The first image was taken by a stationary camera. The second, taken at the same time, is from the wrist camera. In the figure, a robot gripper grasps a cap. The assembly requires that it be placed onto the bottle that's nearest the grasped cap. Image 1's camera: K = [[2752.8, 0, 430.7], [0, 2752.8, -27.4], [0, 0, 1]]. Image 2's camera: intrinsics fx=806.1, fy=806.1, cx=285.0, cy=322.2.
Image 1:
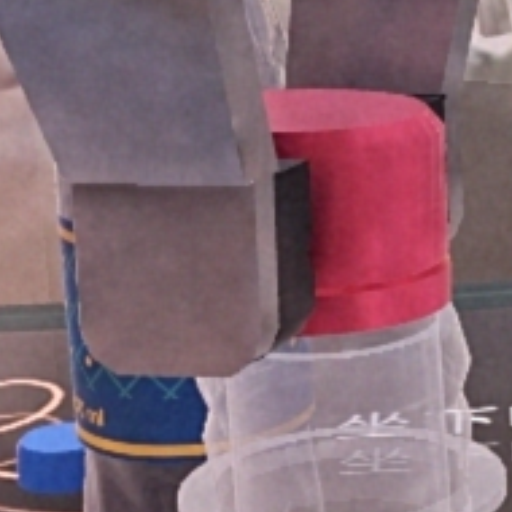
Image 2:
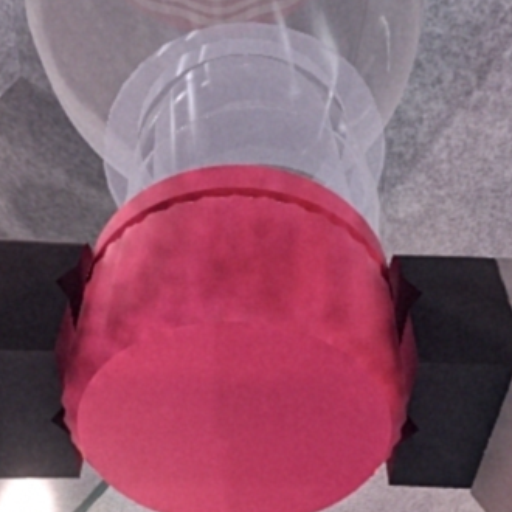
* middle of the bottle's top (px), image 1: (330, 319)
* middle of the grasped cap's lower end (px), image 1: (296, 299)
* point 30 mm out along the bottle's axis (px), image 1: (309, 24)
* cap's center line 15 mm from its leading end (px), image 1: (292, 152)
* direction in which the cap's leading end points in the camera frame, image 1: [0.02, 0.99, 0.11]
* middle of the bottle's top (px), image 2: (256, 254)
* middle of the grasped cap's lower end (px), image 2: (240, 294)
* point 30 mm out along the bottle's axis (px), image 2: (284, 501)
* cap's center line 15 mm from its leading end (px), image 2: (236, 400)
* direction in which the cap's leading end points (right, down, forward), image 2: [-0.02, -0.67, 0.74]
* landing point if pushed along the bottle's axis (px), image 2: (239, 285)
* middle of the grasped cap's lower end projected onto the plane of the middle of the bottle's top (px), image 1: (297, 313)
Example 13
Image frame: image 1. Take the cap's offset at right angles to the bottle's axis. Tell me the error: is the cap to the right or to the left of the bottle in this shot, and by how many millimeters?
To the left, 3 millimeters
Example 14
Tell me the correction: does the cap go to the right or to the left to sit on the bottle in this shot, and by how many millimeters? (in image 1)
To the right, 3 millimeters
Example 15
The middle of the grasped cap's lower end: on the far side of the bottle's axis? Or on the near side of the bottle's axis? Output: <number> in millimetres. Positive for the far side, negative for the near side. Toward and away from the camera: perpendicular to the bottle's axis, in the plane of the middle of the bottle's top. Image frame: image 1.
+3
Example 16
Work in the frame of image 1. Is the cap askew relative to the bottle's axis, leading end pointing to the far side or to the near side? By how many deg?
near side, 3.8°
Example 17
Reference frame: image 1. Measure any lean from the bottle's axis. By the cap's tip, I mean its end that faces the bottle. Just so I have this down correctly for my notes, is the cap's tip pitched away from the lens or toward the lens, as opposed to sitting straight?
Toward
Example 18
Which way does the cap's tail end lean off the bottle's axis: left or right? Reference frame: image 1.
right
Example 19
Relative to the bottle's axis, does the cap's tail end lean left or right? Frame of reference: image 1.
right
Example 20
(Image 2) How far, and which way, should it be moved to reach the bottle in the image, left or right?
2 mm right
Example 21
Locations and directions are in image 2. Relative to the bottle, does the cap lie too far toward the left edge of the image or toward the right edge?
It lies too far toward the left edge.
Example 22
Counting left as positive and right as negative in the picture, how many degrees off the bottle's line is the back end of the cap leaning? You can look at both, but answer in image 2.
4.4°
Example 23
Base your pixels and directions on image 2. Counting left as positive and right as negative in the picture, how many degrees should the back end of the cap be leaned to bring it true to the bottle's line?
-4.4°
